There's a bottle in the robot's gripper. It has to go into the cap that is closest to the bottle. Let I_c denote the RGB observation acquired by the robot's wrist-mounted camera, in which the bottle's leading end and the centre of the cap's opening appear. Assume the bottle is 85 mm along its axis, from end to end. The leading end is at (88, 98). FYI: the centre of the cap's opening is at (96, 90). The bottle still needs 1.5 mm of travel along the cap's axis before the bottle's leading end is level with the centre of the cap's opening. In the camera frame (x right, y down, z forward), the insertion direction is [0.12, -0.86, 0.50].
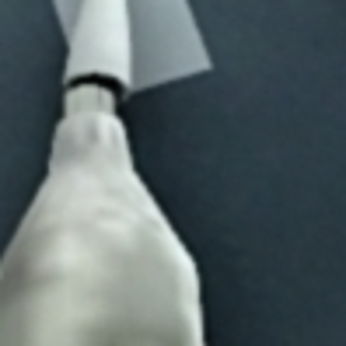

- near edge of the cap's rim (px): (97, 74)
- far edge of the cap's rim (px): (94, 105)
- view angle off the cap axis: 57°
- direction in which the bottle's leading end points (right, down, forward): [0.02, -0.85, 0.53]
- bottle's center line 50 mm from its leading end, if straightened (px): (69, 295)
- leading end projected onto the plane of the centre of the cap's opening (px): (89, 93)

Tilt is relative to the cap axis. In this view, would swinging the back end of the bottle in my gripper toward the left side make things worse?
No

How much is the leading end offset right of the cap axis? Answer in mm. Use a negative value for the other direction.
-2

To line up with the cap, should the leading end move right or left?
right
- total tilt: 6°
